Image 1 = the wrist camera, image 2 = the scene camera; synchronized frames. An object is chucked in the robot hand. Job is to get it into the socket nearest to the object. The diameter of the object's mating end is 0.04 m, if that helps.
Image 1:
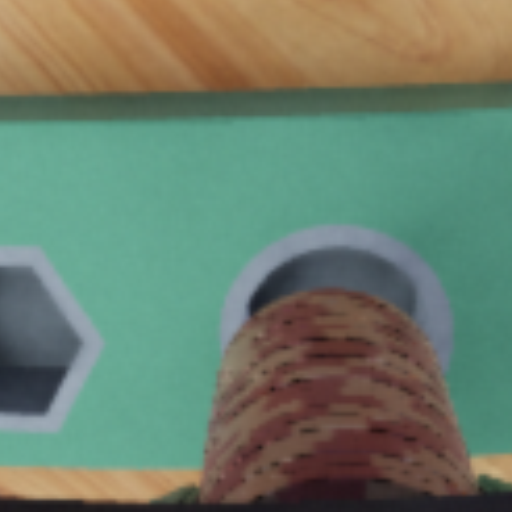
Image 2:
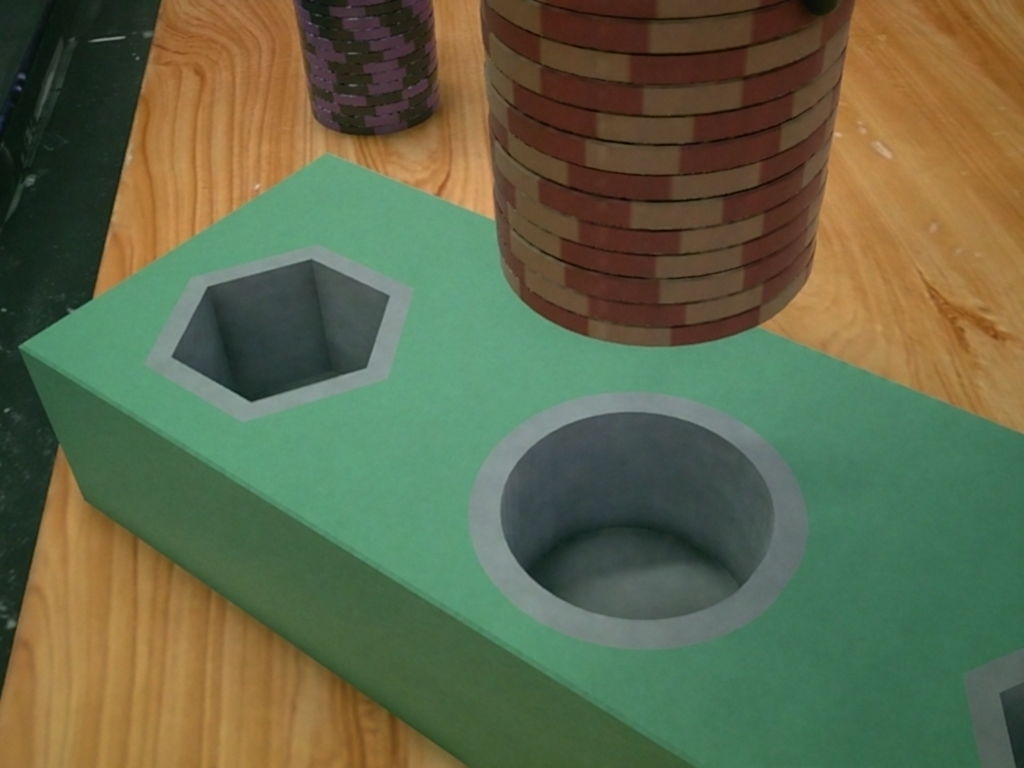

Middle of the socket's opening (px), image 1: x=337, y=338
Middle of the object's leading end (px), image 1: x=329, y=392
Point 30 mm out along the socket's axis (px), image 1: x=344, y=393
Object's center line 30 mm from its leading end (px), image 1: x=335, y=474
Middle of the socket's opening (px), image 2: x=636, y=506
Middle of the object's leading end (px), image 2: x=654, y=246
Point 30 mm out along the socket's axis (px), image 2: x=645, y=353
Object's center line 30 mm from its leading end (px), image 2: x=661, y=22
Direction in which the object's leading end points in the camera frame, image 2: [0.06, 0.73, 0.68]
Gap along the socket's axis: 42.5 mm
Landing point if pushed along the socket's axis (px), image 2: x=639, y=474
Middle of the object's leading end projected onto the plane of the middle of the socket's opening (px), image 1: x=321, y=313
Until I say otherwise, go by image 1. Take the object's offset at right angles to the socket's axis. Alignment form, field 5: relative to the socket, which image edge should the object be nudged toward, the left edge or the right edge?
Right edge
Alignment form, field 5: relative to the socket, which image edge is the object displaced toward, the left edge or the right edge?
Left edge
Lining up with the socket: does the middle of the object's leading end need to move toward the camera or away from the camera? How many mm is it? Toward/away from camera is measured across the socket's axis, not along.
Away, 5.9 mm
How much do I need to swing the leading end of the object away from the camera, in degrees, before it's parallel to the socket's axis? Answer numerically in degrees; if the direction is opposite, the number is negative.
1.4
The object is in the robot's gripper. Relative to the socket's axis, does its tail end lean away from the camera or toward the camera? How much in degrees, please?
Away, 1.4°
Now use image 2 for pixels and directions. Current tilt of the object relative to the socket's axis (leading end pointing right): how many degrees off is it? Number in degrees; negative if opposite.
1.4
